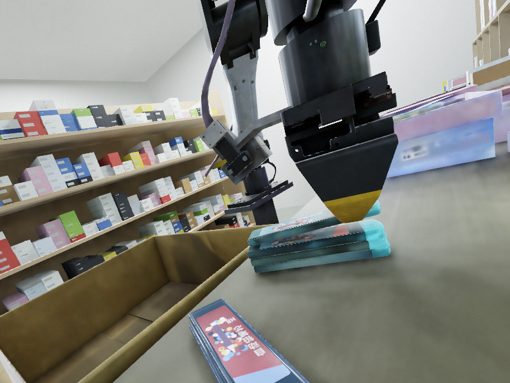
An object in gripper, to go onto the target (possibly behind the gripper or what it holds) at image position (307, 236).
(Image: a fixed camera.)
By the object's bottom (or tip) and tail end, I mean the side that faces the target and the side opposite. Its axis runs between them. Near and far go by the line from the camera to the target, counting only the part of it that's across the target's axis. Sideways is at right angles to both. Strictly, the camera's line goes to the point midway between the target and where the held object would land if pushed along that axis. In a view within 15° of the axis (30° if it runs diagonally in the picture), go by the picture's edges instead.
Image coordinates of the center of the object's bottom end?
(308, 227)

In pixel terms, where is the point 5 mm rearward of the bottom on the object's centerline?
(306, 222)

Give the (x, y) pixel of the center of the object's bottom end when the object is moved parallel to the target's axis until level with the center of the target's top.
(309, 232)

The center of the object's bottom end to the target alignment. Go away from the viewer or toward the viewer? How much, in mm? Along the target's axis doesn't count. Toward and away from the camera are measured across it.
Can't tell exactly from this view: somewhere between 16 mm toward and 4 mm toward. A closer look or another angle would help.

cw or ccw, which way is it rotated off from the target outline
cw
